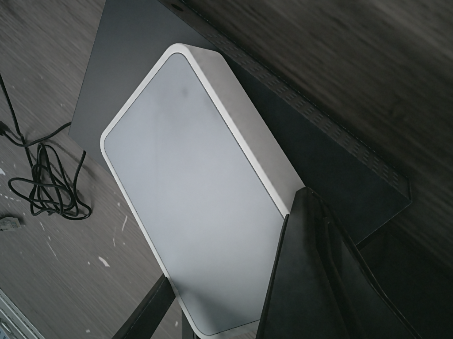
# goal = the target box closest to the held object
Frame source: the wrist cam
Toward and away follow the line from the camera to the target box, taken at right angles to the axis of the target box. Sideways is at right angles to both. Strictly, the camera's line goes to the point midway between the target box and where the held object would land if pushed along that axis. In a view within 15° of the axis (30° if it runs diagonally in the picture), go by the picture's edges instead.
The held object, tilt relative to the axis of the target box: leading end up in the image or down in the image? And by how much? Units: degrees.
Down, 12 degrees

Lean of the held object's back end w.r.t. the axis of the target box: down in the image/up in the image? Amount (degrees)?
Up, 12 degrees

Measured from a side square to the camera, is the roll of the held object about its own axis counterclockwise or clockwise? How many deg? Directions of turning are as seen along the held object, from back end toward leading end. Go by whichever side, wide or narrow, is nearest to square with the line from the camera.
Counterclockwise, 11 degrees

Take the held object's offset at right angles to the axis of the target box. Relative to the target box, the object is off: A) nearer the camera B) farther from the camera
A

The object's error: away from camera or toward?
Toward the camera.

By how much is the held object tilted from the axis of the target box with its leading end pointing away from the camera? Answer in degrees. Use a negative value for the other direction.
0

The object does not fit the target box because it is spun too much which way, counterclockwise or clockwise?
clockwise

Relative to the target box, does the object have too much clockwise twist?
Yes.
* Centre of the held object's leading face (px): (223, 190)
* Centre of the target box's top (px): (196, 160)
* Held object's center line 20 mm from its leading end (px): (194, 202)
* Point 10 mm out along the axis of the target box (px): (184, 166)
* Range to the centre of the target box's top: 15.3 cm
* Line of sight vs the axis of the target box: 38 degrees
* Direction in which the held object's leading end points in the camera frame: [0.56, -0.17, 0.81]
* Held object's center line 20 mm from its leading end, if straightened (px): (200, 211)
